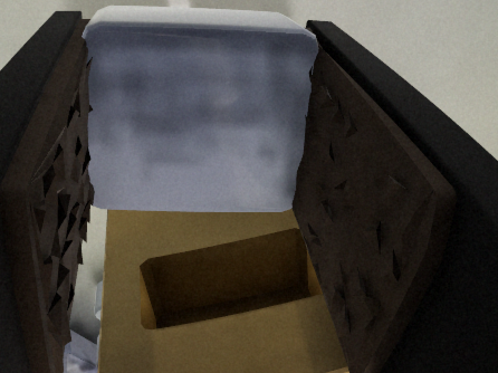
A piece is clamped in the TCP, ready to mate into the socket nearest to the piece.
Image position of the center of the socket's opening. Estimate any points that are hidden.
(229, 276)
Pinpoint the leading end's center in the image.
(188, 188)
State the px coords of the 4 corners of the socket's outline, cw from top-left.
(139, 260), (303, 225), (334, 290), (141, 331)
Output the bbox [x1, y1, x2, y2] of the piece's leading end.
[85, 162, 295, 216]
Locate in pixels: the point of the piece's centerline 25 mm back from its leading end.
(198, 32)
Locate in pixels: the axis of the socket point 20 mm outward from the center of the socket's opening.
(214, 188)
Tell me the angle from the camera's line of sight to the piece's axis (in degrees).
62.0°
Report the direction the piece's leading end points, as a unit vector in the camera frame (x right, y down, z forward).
[-0.03, 0.94, 0.34]
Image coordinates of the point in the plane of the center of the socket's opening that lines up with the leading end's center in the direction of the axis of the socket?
(208, 286)
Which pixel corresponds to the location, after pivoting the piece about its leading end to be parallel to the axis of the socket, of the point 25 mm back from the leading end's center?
(157, 38)
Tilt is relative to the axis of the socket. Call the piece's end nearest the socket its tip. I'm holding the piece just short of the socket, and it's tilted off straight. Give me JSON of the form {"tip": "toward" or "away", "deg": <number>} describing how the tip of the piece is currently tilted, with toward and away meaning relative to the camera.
{"tip": "toward", "deg": 3.9}
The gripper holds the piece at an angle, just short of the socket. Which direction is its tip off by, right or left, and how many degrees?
Left, 13.6 degrees
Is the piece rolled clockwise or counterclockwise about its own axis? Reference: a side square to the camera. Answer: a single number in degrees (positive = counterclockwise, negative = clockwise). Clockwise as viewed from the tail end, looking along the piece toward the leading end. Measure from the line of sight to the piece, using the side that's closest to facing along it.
5.3
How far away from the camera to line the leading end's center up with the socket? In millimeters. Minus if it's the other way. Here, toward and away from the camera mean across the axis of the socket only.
1.6
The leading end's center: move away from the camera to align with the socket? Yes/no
Yes
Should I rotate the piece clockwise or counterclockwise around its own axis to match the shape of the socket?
Counterclockwise
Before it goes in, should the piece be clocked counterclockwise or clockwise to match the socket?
counterclockwise
